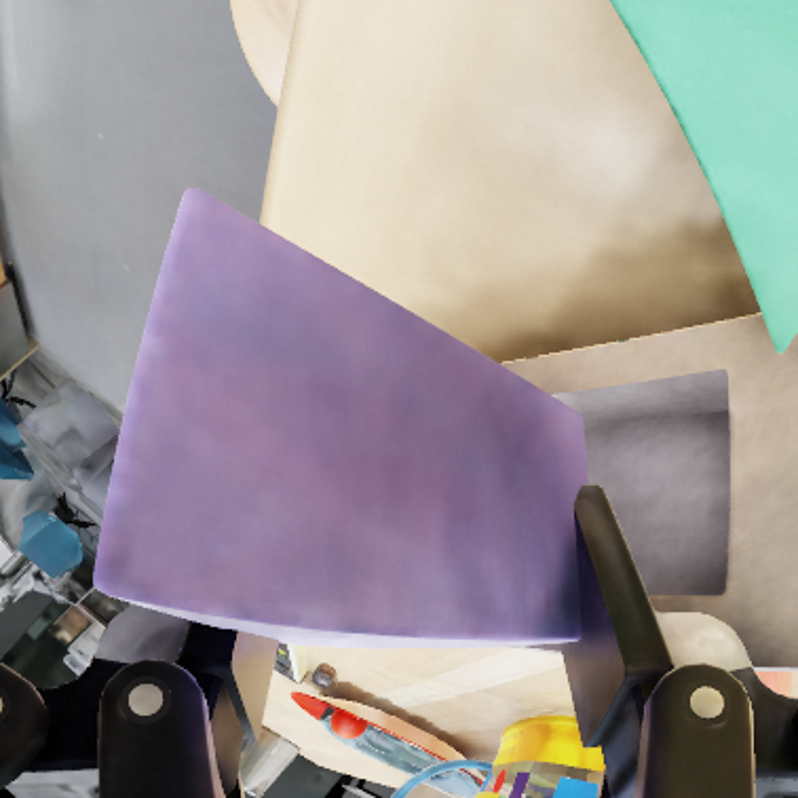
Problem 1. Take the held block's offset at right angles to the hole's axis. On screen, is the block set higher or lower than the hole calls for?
lower
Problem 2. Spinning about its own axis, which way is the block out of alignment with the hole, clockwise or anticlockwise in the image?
It's out anticlockwise.
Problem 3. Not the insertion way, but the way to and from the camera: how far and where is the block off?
15 mm too far from the camera
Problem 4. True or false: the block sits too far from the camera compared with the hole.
True
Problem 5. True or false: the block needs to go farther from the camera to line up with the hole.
False
